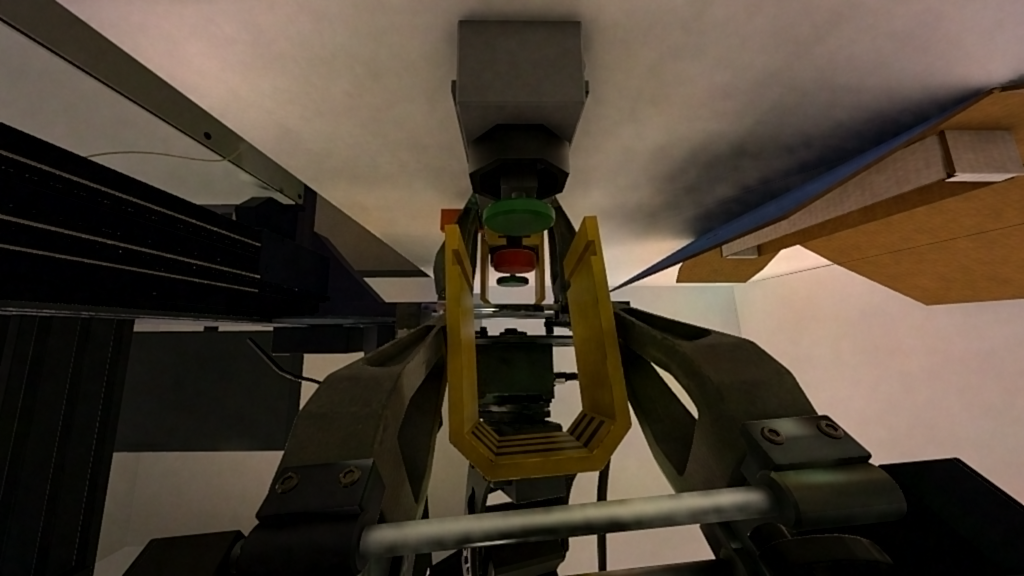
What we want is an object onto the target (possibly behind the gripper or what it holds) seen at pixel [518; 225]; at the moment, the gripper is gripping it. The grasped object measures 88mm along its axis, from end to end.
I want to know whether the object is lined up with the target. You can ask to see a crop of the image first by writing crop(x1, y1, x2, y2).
crop(300, 160, 690, 550)
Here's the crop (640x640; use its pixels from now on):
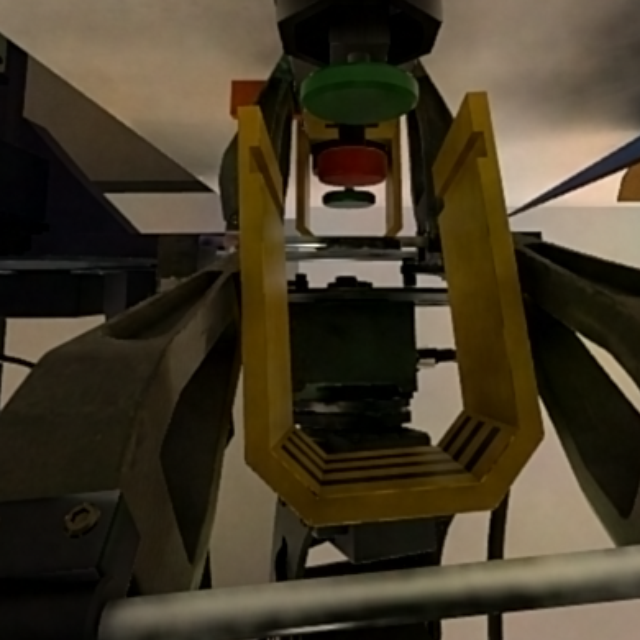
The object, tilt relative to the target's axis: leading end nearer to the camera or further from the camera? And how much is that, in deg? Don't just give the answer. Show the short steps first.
If it were straight, the object would be seen about 74° from end-on
It's seen about 66° from end-on
Its tail end leans 74 - 66 = 8° nearer to the camera, so its leading end points further from the camera
=> Further, 8 degrees
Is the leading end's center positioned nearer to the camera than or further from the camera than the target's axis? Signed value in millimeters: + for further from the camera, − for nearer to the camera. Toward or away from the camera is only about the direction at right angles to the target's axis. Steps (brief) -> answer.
Leading end at (359, 141), target at (359, 108)
Gap along the axis ≈ 8.5 mm
Pushed straight on, it lands at (359, 112)
Its miss has a component of 4.6 px further from the camera
Scale that way ≈ 1.2 px/mm
Offset = 4.6 / 1.2 = 3.8 mm
=> 3.8
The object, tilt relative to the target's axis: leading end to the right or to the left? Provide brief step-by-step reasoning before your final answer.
Leading end at (359, 141)
50 mm back along its center line: (376, 323)
If it were straight, that would be at (361, 324)
The difference has a component of 14.0 px to the right
At about 3.85 px/mm, that's 14.0 / 3.85 = 3.6 mm
Its tail end leans asin(3.6 / 50) = 4° that way, so its leading end points to the left
=> Left
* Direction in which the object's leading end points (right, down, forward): [-0.08, -0.96, 0.28]
